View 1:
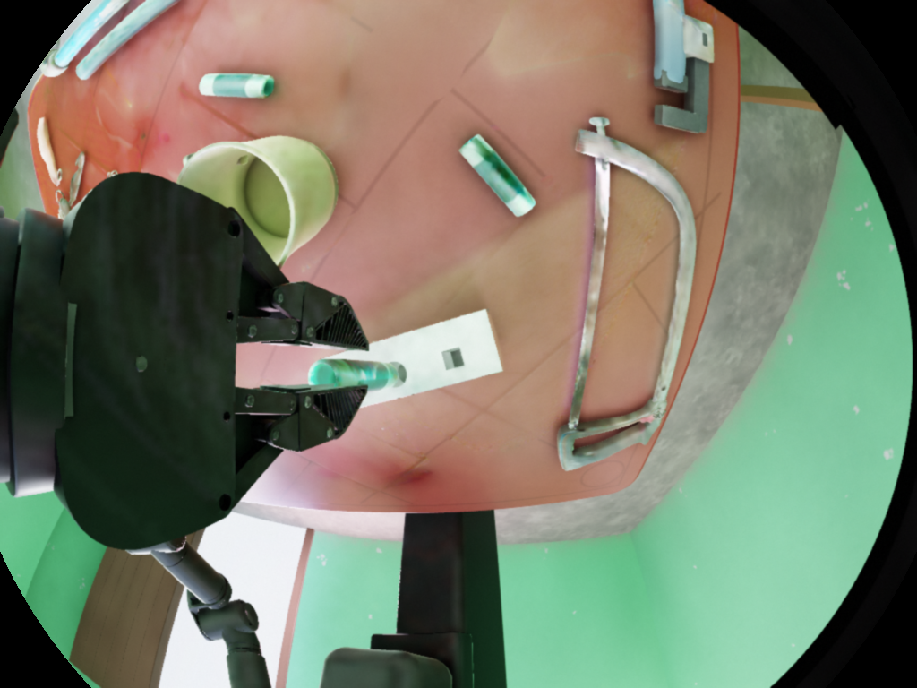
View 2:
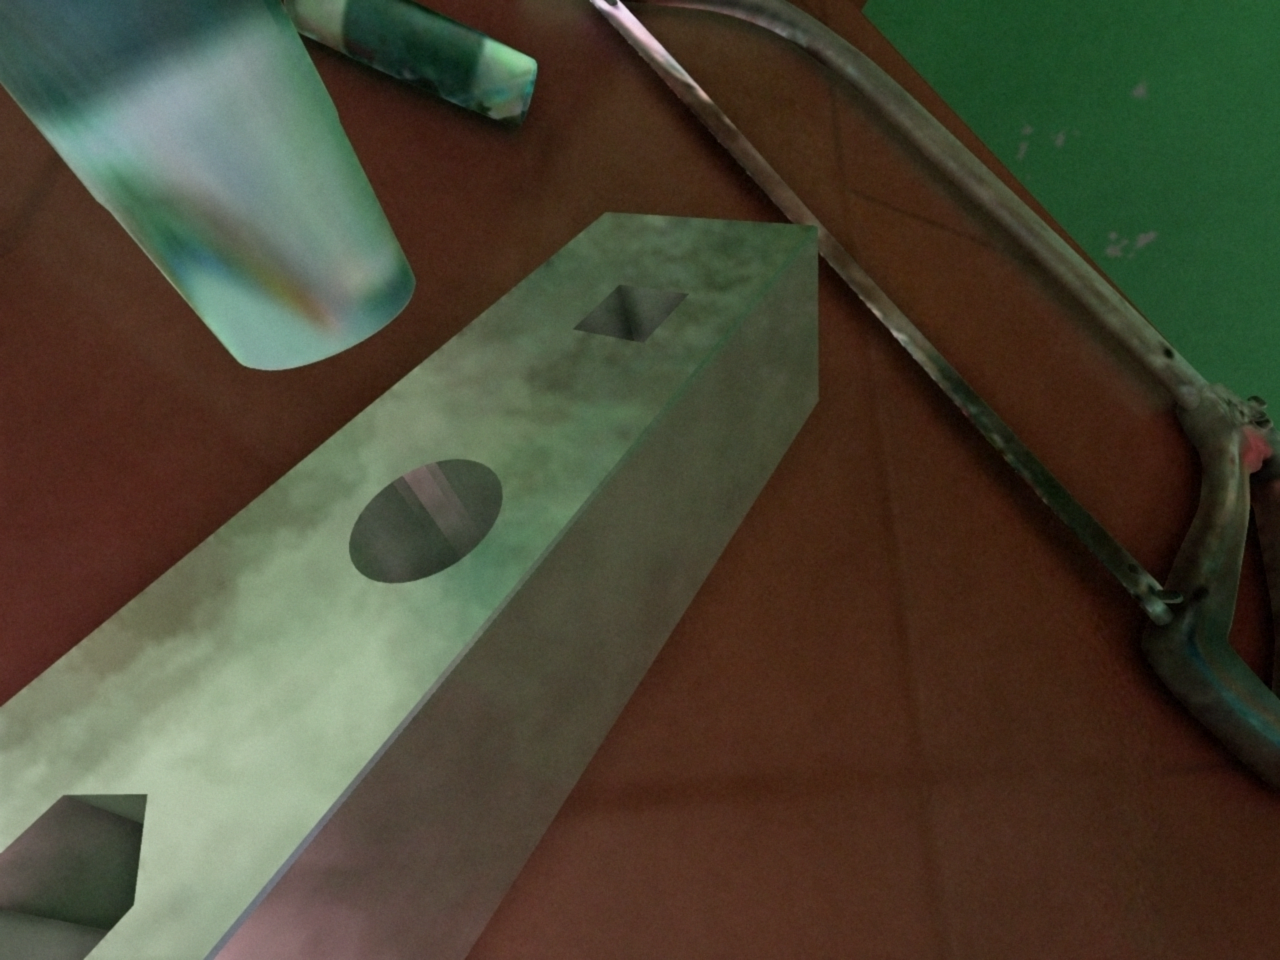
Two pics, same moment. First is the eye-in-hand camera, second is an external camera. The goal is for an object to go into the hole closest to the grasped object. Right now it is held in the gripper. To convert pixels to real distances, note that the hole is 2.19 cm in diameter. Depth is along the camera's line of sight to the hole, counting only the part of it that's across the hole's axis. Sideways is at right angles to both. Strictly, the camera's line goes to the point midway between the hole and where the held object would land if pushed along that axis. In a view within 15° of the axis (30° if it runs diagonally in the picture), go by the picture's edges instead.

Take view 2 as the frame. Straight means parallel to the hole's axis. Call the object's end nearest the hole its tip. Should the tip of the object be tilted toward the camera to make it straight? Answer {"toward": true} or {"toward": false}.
{"toward": false}

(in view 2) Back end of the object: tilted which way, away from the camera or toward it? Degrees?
Away from the camera, 3°

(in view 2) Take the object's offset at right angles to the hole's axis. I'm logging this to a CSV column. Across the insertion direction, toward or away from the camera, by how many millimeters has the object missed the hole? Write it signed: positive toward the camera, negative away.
-1.1

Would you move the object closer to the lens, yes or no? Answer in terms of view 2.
Yes

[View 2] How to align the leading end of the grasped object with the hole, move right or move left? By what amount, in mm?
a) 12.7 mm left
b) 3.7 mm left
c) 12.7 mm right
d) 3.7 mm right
b

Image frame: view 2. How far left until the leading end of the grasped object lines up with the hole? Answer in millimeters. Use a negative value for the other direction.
3.7
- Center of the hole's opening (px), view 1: (394, 374)
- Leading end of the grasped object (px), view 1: (386, 375)
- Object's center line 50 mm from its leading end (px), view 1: (357, 377)
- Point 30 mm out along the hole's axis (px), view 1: (381, 376)
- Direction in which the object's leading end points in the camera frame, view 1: [0.16, 0.07, 0.99]
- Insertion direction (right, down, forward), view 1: [0.16, 0.02, 0.99]
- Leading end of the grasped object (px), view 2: (331, 319)
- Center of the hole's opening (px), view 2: (426, 515)
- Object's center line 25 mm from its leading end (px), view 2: (152, 43)
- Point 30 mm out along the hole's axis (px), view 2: (293, 329)
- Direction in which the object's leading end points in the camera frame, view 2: [0.23, 0.70, 0.67]
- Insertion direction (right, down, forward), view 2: [0.21, 0.68, 0.70]
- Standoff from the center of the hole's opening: 28.8 mm
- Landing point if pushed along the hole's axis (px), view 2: (446, 496)
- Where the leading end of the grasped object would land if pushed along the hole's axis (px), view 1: (398, 373)
